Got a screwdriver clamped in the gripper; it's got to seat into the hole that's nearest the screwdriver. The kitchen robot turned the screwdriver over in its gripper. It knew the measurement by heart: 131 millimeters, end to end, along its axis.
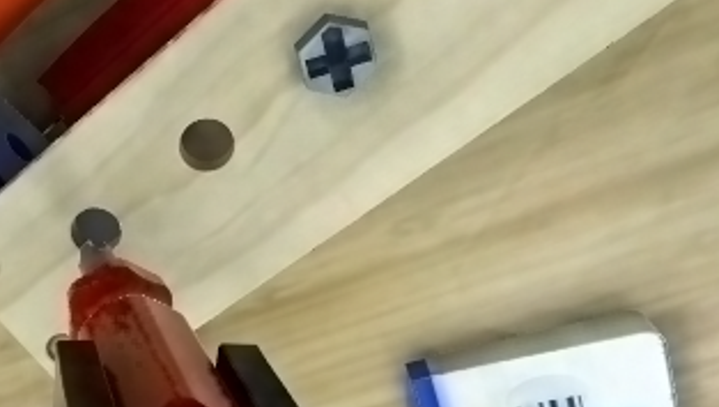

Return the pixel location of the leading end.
(90, 246)
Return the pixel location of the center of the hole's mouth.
(95, 232)
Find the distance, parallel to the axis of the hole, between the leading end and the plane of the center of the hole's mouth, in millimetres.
5.7 mm
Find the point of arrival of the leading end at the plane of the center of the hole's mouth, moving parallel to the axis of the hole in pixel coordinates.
(93, 239)
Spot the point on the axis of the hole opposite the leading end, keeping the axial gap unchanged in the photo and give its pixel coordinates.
(93, 239)
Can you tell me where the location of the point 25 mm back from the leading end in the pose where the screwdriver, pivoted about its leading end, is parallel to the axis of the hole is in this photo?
(77, 282)
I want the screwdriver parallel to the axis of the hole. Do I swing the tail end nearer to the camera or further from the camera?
further
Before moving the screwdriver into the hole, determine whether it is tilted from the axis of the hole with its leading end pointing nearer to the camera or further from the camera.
further
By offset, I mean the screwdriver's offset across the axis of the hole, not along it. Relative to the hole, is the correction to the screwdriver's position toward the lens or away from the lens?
Toward the lens
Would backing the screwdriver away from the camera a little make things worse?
Yes
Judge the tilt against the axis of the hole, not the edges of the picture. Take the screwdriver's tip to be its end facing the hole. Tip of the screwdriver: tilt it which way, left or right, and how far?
12° to the right
